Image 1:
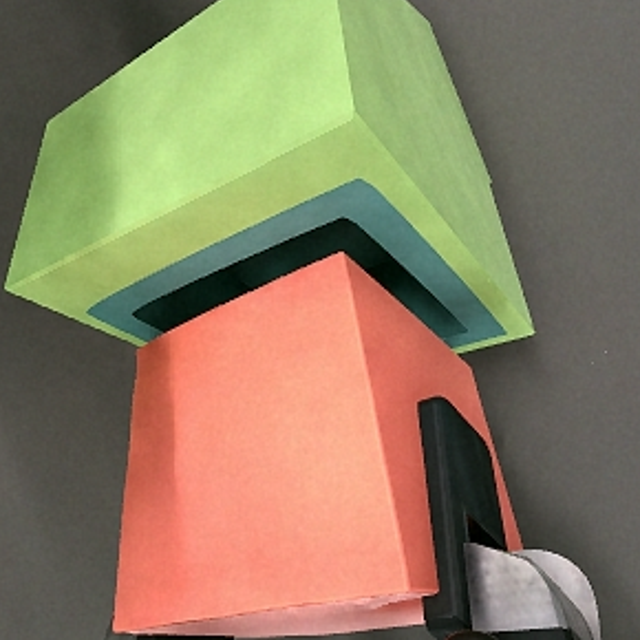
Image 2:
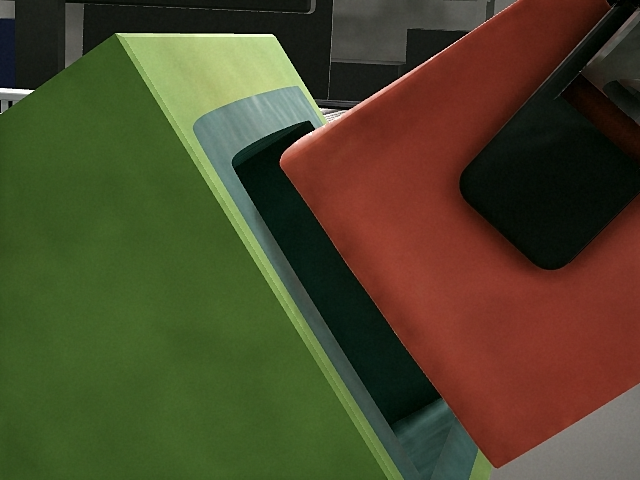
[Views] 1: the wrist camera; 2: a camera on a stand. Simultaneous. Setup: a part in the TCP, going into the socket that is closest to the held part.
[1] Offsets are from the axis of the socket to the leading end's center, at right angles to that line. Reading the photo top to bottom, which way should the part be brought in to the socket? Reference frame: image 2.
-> Toward the top
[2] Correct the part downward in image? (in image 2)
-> No
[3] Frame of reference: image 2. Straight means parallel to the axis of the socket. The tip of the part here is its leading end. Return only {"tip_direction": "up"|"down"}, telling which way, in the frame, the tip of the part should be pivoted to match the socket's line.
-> {"tip_direction": "up"}
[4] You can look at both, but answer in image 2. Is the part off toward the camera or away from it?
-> toward
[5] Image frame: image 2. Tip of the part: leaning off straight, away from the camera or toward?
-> Toward
